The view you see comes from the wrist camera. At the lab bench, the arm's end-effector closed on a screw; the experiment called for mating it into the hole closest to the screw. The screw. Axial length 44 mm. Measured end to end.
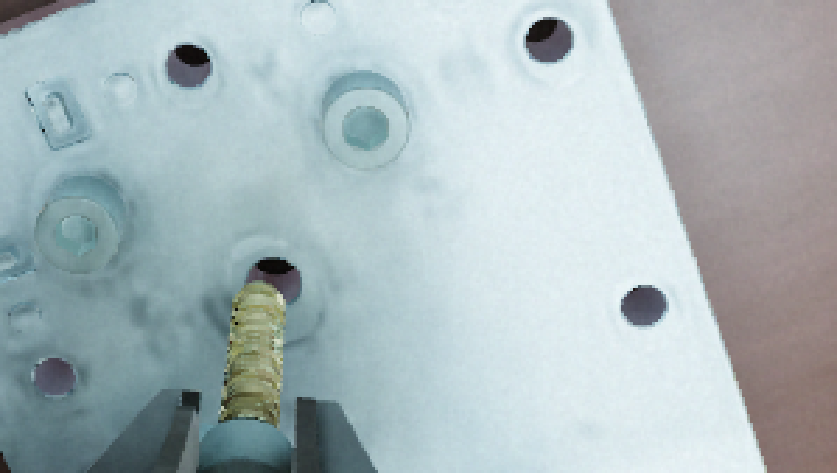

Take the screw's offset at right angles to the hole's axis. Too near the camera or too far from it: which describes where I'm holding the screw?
Too far from it.

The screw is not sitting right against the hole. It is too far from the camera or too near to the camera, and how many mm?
Too far from the camera, by 1.6 mm.

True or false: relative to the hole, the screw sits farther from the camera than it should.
True

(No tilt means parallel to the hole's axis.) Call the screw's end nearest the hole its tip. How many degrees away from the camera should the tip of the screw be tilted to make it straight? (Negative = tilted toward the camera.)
9°

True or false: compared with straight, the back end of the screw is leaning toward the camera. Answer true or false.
false

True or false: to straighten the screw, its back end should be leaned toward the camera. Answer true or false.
true

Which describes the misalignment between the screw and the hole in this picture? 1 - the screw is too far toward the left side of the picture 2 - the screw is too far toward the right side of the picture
1

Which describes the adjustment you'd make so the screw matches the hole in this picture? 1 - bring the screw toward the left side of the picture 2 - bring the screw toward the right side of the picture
2
